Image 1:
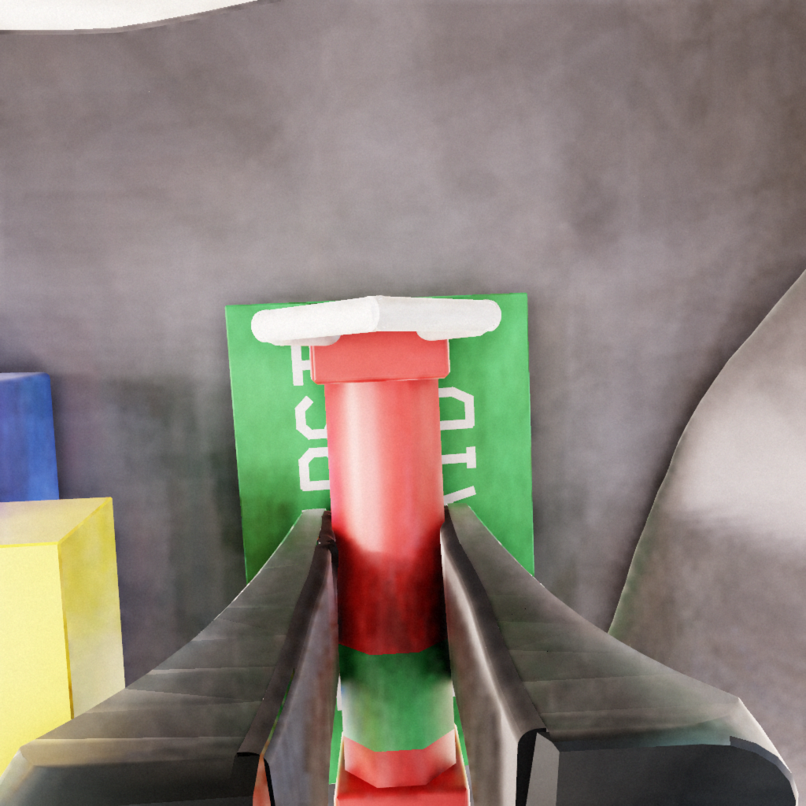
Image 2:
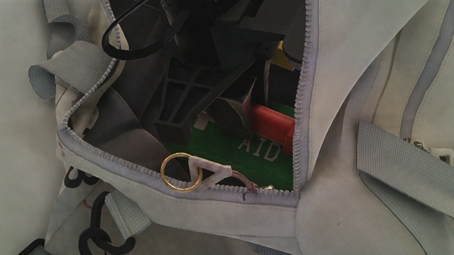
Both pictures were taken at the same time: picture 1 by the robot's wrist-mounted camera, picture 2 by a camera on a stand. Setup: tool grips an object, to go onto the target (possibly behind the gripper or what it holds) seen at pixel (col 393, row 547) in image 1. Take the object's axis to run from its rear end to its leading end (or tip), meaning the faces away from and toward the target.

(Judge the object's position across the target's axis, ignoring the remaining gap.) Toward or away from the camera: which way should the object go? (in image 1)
Away from the camera
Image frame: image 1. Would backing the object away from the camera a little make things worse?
No
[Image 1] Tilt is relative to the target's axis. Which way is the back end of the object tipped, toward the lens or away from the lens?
Toward the lens
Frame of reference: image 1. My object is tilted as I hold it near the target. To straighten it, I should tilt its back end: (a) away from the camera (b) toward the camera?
a
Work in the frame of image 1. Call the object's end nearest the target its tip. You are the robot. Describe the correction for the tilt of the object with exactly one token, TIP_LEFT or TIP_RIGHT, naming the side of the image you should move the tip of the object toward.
TIP_LEFT
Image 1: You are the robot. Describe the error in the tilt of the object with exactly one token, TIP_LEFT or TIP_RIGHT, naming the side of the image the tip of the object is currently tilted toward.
TIP_RIGHT
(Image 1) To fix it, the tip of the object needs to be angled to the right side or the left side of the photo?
It needs to be angled to the left side.
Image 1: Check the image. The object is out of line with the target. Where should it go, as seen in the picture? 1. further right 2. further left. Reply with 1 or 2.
1
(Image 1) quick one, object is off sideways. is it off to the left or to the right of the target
to the left
